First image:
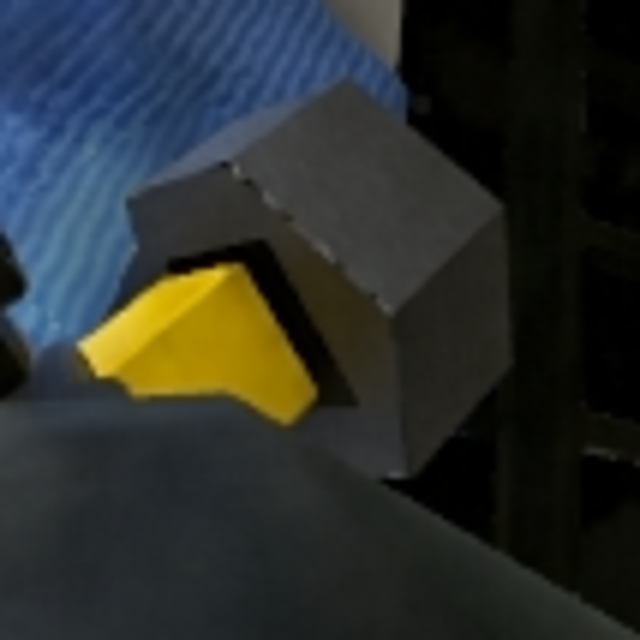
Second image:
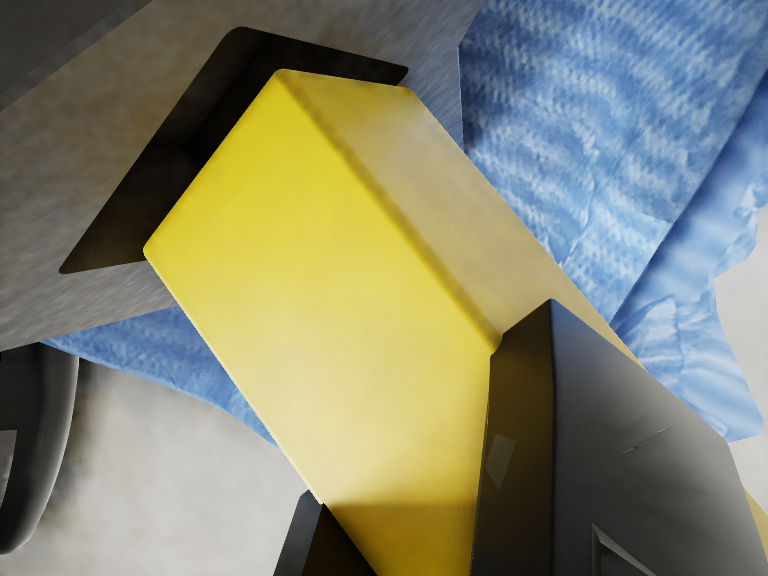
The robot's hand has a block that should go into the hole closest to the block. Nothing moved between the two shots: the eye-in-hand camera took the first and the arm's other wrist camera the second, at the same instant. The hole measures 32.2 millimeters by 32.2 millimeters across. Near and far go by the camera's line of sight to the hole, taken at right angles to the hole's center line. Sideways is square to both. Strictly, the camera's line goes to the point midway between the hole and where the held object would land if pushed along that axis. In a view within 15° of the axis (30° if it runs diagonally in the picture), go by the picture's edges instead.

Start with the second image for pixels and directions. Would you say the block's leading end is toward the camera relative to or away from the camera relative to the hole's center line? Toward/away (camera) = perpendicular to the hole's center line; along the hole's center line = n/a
Away
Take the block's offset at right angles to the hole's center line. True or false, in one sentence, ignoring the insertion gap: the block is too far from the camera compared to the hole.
True, it is too far from the camera.
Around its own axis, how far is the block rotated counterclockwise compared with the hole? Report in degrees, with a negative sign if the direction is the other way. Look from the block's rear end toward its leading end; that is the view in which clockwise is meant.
1.0
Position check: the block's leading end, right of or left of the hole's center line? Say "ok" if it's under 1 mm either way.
Right
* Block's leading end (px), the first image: (238, 333)
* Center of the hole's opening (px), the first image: (256, 330)
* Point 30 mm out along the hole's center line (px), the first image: (132, 437)
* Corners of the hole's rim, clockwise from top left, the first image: (163, 261), (264, 237), (362, 408), (249, 410)
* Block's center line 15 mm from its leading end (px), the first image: (180, 384)
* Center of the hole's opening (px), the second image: (248, 163)
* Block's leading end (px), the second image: (281, 161)
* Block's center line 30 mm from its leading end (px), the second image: (442, 370)
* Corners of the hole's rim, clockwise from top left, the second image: (233, 23), (412, 68), (256, 241), (53, 276)
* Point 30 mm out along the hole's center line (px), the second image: (416, 386)
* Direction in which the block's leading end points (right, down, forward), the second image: [-0.60, -0.78, 0.18]
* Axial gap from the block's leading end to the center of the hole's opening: 0.1 mm
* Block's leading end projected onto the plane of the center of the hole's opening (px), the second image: (280, 161)
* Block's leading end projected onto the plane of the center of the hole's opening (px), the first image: (238, 333)
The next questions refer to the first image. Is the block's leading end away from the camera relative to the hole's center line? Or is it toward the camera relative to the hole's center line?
Away
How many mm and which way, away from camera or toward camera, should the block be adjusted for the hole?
5.4 mm toward the camera.
